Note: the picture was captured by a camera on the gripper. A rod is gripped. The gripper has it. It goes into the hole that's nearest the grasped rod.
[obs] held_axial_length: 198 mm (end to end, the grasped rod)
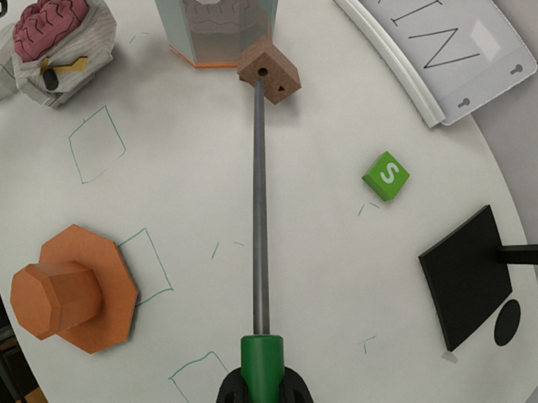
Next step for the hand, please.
Move the rod 2.8 mm right and 1.6 mm towards the camera. Then push it straight in.
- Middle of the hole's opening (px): (262,72)
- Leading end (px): (259,79)
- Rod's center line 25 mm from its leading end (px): (259,100)
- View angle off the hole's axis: 32°
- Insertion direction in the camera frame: [-0.04, -0.86, 0.51]
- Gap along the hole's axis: 6.4 mm
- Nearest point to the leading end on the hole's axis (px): (263,76)
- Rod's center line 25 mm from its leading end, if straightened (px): (259,100)
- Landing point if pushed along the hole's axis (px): (258,74)
